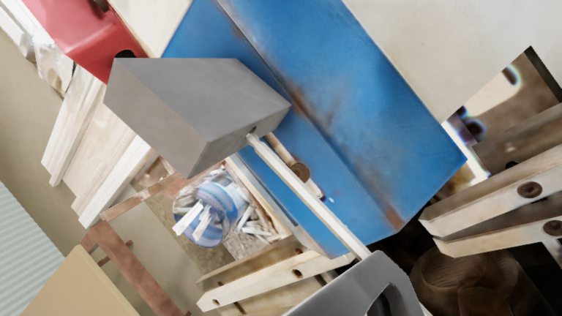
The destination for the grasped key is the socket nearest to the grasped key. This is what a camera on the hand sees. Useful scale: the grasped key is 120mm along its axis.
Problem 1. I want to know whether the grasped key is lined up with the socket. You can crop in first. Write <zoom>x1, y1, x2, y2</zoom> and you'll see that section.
<zoom>220, 110, 320, 210</zoom>
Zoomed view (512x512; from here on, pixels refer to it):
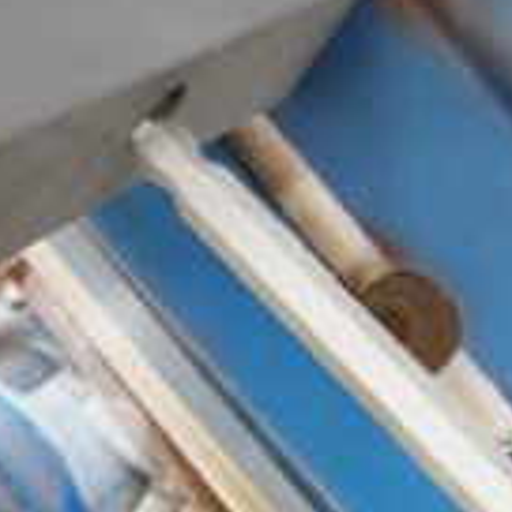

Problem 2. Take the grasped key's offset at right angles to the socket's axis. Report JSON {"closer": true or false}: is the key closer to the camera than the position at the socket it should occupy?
{"closer": true}

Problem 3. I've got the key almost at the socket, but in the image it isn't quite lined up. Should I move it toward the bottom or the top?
top

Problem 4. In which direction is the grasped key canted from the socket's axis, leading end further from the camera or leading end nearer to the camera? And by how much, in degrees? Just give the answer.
7° further

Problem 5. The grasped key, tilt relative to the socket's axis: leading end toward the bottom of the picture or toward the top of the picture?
up

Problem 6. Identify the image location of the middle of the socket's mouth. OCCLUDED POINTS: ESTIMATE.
(160, 114)

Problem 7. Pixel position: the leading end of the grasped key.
(144, 130)

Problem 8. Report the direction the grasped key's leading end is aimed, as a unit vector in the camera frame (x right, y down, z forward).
[-0.68, -0.70, 0.21]

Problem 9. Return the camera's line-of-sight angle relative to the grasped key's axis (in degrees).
70

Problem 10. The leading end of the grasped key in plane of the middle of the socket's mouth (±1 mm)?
yes

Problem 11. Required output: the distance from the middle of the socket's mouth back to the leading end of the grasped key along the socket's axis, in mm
0.5

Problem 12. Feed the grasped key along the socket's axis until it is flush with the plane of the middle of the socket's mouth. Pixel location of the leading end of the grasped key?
(139, 126)
